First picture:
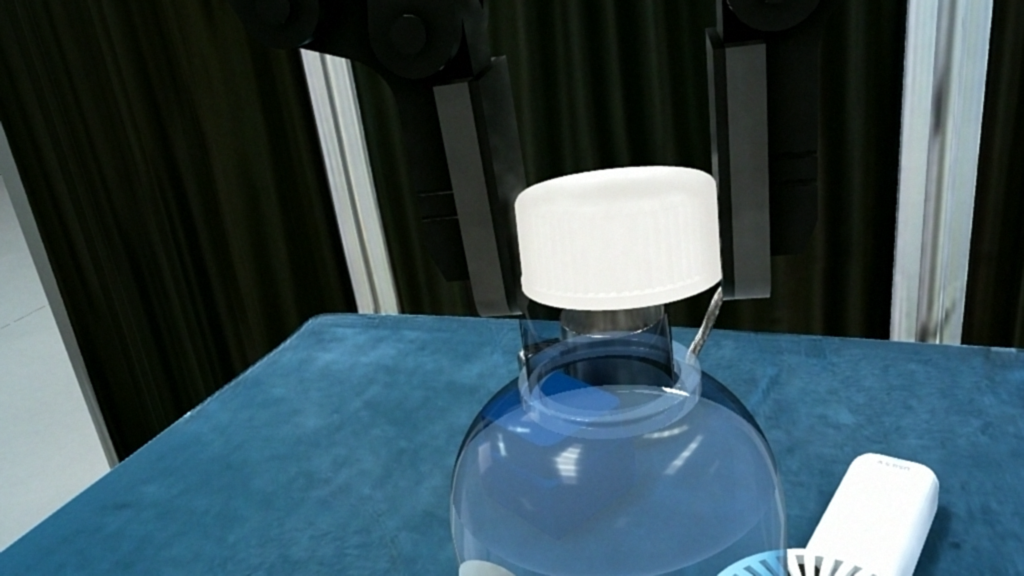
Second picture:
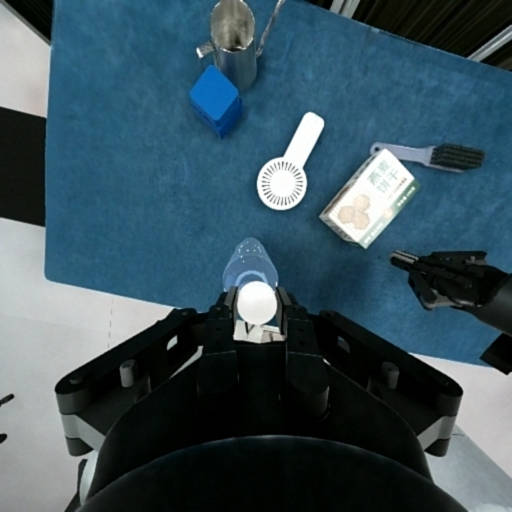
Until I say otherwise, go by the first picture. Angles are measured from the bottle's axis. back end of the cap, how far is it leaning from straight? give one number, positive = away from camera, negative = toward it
+5.8°

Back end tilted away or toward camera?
away

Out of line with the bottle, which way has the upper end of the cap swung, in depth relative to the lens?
Away from the lens

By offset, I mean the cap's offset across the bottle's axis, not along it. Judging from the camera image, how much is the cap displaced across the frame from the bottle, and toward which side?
3.6 mm toward the right

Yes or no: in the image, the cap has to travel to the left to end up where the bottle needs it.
Yes

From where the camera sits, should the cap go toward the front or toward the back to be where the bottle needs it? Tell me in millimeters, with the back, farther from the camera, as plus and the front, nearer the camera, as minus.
+4.5 mm
